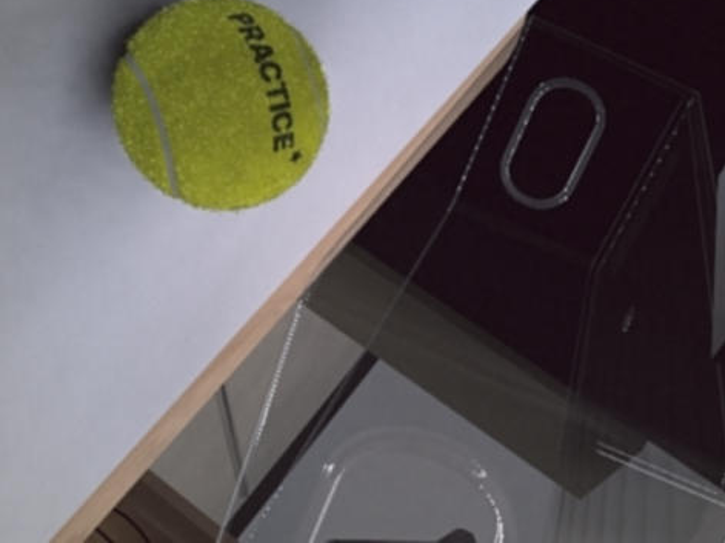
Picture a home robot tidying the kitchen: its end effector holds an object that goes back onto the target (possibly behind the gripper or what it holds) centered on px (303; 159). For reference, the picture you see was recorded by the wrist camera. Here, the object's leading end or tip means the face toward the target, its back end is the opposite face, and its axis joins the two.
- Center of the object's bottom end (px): (415, 224)
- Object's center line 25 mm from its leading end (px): (489, 258)
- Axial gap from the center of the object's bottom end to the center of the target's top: 37.9 mm
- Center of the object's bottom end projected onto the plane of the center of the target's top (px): (318, 161)
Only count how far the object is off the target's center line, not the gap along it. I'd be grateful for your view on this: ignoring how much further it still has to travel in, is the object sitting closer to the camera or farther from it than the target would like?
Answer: farther
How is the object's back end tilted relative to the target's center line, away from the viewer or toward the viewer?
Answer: Away
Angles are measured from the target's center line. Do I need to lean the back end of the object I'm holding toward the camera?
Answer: Yes.
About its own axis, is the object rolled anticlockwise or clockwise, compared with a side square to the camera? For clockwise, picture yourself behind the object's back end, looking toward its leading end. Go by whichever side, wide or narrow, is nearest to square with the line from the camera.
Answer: Anticlockwise
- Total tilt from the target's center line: 12 degrees
